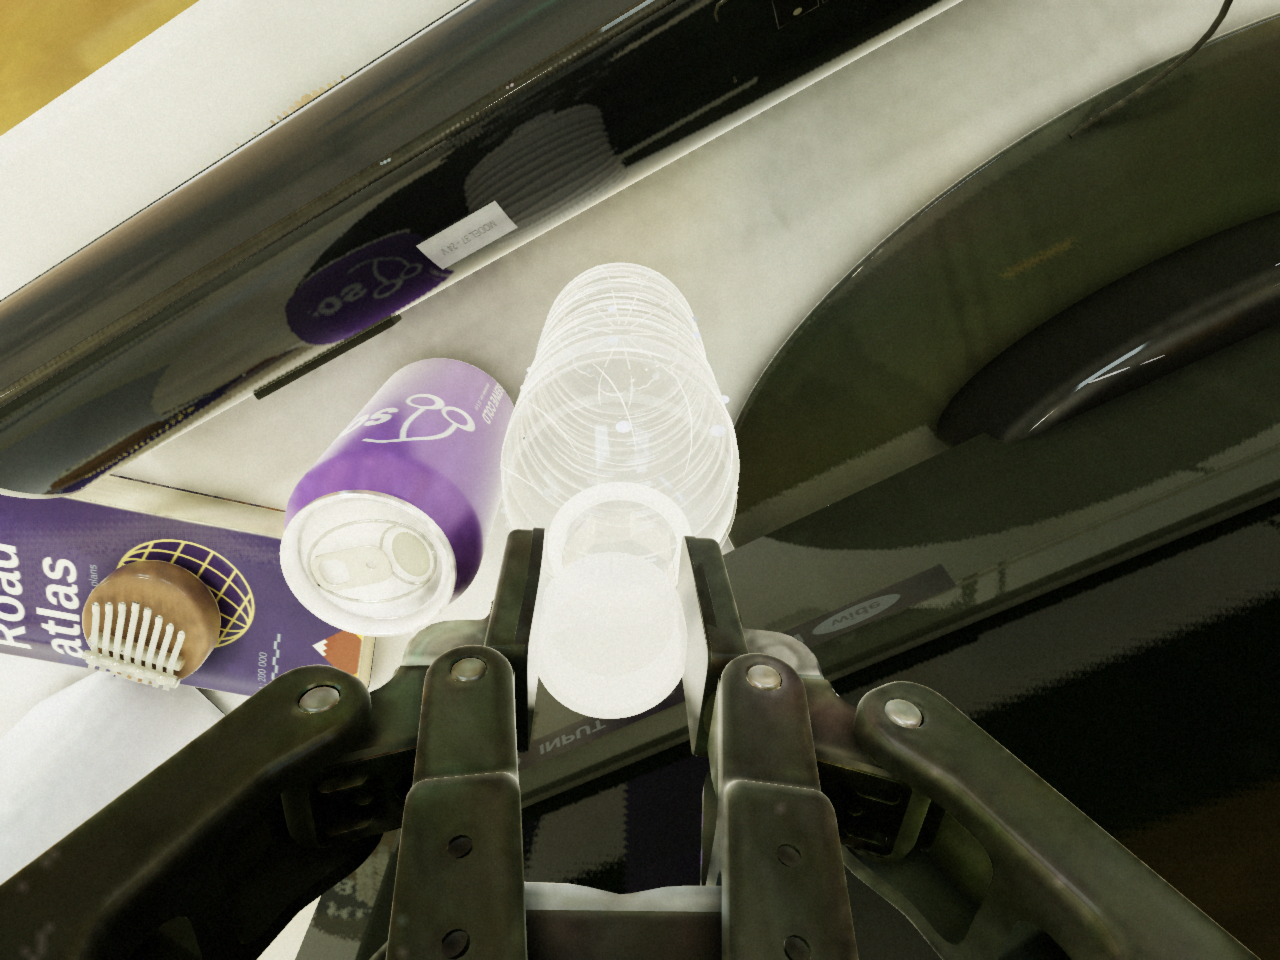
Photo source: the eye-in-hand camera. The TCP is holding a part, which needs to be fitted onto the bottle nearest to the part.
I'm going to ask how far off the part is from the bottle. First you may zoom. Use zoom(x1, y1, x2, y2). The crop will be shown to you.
zoom(520, 460, 790, 730)
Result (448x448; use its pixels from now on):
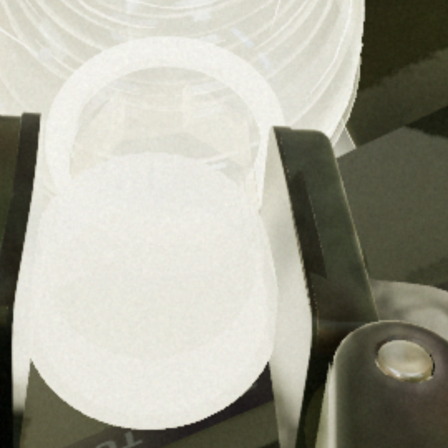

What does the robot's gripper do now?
Tilt the part's tail end 12° farther from the camera, pivoting on its leading end. Shift the part 1.9 mm right and 5.0 mm closer to the camera. Then guide it straight on.
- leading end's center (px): (150, 264)
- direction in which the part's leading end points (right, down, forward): [-0.05, -0.27, 0.96]
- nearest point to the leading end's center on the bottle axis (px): (167, 230)
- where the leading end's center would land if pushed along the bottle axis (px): (151, 235)
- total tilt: 12°
